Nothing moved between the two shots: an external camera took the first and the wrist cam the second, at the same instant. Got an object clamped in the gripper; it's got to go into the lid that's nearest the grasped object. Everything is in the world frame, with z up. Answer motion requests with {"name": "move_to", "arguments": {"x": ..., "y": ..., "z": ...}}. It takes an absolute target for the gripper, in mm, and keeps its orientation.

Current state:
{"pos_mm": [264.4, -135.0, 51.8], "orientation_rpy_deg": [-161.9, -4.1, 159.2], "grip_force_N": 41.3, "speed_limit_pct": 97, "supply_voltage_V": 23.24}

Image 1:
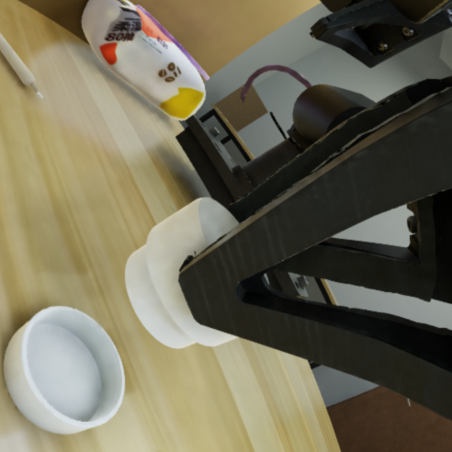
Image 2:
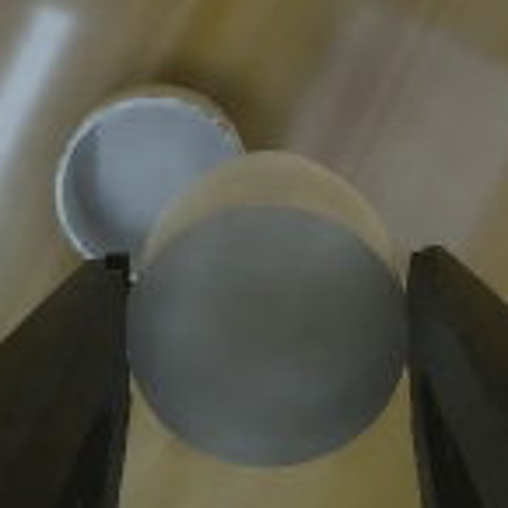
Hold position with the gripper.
{"name": "move_to", "arguments": {"x": 264.4, "y": -135.0, "z": 51.8}}
